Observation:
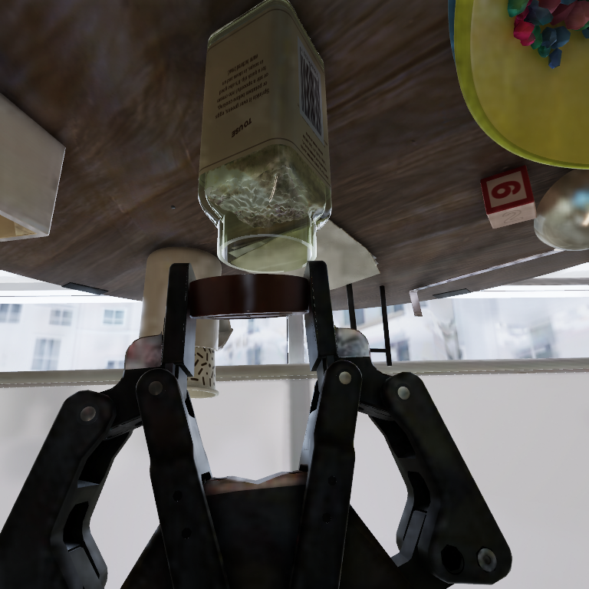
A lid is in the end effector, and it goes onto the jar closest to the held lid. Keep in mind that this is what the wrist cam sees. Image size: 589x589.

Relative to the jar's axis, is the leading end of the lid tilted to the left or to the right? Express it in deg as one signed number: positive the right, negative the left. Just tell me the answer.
-2.6
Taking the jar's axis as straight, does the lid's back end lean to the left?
No
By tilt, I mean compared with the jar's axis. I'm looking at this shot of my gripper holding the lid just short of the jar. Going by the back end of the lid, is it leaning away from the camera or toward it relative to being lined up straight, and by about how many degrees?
Away from the camera, 11.0°
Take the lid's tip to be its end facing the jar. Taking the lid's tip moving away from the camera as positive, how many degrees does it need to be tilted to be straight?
11.0°
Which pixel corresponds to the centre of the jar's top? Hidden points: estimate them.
(267, 256)
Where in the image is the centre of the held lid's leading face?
(249, 283)
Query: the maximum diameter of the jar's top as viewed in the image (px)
100 px
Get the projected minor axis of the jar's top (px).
39 px
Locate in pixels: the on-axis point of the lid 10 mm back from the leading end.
(250, 309)
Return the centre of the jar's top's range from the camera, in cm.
14.3 cm
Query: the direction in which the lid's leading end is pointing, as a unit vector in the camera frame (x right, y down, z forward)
[-0.05, -0.99, 0.10]
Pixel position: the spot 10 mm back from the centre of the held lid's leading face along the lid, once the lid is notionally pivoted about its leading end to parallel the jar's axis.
(249, 308)
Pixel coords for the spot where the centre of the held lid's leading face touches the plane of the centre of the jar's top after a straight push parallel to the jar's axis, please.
(250, 255)
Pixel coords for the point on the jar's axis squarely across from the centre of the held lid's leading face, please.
(267, 283)
